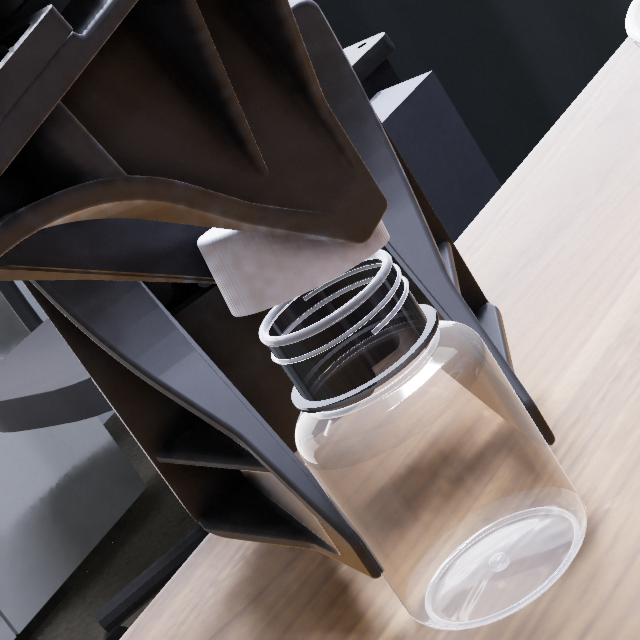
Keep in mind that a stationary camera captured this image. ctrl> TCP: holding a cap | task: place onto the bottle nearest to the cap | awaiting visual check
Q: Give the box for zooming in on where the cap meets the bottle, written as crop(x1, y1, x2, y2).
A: crop(220, 110, 480, 370)
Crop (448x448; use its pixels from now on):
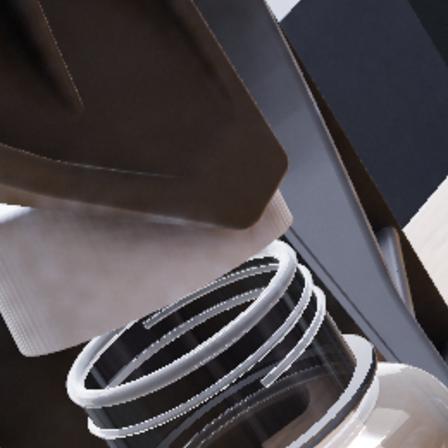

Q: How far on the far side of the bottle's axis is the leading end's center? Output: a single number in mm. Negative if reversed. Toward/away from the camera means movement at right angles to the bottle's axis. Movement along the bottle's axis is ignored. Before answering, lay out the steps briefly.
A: Leading end at (157, 289), bottle at (176, 315)
Gap along the axis ≈ 3.8 mm
Pushed straight on, it lands at (173, 314)
Its miss has a component of 1.7 px away from the camera
Scale that way ≈ 2.32 px/mm
Offset = 1.7 / 2.32 = 0.7 mm
Answer: 0.7

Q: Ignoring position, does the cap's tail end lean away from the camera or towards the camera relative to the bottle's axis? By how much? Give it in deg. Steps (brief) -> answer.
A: Leading end at (157, 289)
10 mm back along its center line: (121, 217)
If it were straight, that would be at (114, 223)
The difference has a component of 2.7 px away from the camera
At about 2.04 px/mm, that's 2.7 / 2.04 = 1.3 mm
Its tail end leans asin(1.3 / 10) = 7° that way, so its leading end points towards the camera
Answer: away, 7°

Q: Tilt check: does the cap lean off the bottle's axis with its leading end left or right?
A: left

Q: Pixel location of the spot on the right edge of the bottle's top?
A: (289, 241)

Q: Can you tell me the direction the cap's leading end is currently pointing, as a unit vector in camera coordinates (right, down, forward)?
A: [0.44, 0.88, 0.17]
